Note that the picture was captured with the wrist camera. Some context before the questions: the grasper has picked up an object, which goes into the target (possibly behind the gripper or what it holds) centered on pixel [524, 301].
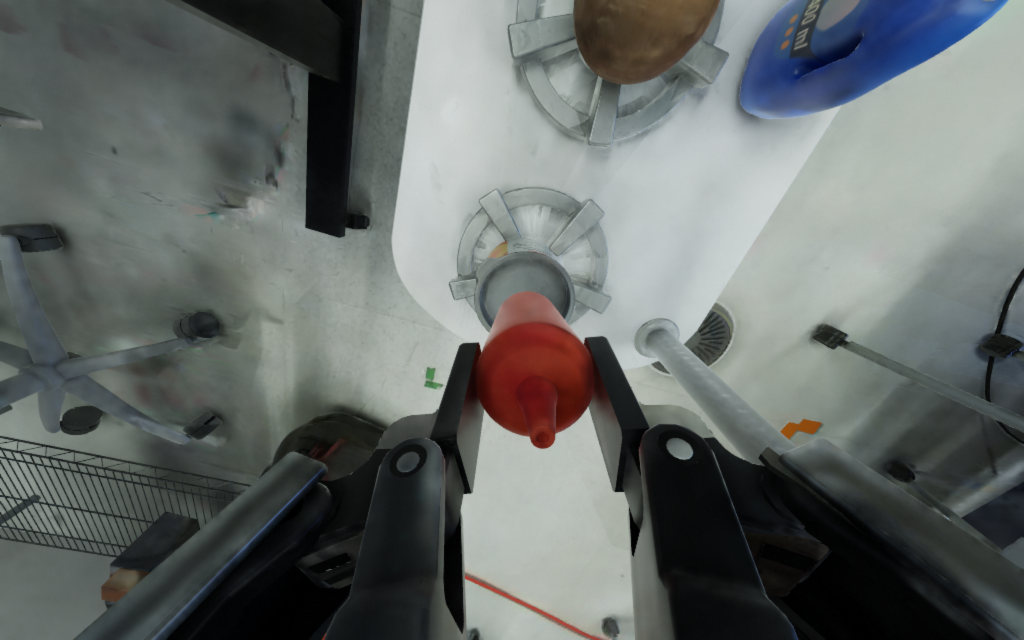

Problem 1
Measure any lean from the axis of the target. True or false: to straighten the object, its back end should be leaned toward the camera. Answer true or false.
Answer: false
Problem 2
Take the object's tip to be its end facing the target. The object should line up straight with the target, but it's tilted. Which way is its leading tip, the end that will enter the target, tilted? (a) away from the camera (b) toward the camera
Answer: a
